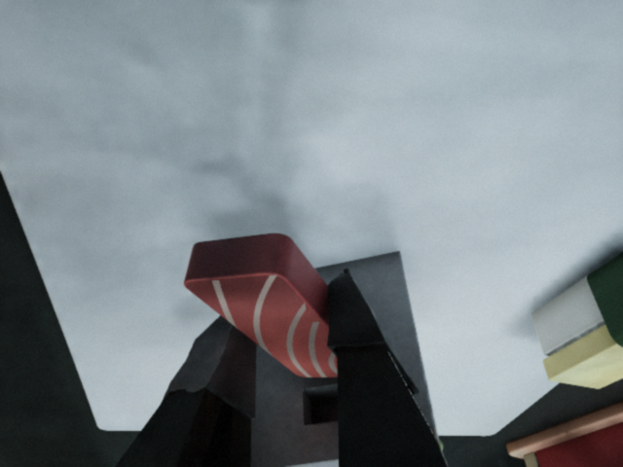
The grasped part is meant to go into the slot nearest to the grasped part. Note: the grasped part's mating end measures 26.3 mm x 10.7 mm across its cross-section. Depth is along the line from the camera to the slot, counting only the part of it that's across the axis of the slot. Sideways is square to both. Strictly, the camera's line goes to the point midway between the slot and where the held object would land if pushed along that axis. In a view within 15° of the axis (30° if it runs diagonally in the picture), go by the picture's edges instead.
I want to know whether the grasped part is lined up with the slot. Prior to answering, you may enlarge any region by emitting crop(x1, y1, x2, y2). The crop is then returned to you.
crop(120, 137, 450, 467)
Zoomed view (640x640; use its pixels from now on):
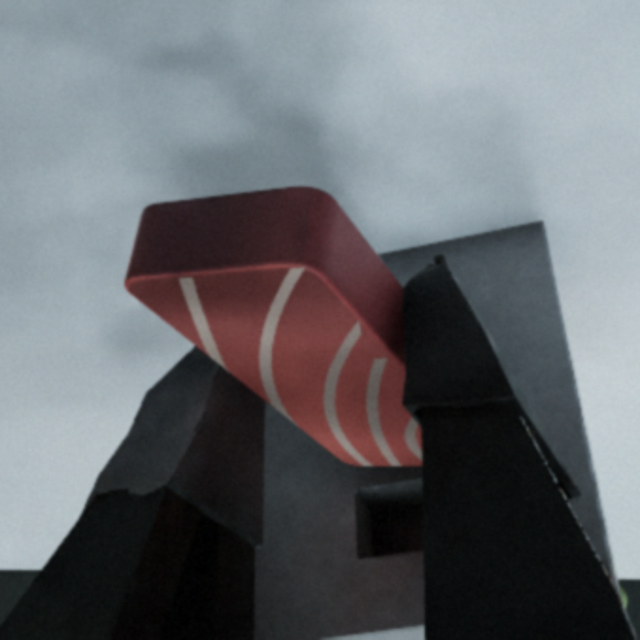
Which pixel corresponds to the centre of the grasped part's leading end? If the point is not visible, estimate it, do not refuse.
[421, 436]
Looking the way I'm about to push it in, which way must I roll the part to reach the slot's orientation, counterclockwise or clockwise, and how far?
Counterclockwise, 11°.
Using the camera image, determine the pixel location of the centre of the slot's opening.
[435, 511]
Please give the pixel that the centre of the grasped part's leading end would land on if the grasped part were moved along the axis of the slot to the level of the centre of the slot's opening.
[427, 447]
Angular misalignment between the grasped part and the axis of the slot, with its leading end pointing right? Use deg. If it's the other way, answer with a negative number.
+7
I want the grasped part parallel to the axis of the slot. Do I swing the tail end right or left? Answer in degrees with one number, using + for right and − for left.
+7
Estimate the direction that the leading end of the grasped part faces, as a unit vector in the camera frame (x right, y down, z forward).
[0.36, 0.51, 0.78]
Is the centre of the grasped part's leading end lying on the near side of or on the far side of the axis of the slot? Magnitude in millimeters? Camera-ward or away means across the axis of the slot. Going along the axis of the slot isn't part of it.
10.9 mm to the far side
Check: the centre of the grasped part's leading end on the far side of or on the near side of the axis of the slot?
Far side
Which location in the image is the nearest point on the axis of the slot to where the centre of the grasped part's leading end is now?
[428, 501]
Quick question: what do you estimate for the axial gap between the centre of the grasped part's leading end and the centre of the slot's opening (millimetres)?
4.6
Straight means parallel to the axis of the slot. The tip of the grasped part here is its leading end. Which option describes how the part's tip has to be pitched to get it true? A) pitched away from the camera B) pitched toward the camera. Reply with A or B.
B
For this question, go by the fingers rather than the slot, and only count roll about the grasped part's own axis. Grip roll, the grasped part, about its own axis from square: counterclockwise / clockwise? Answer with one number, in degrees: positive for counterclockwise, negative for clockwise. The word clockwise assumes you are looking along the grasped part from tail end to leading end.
-10
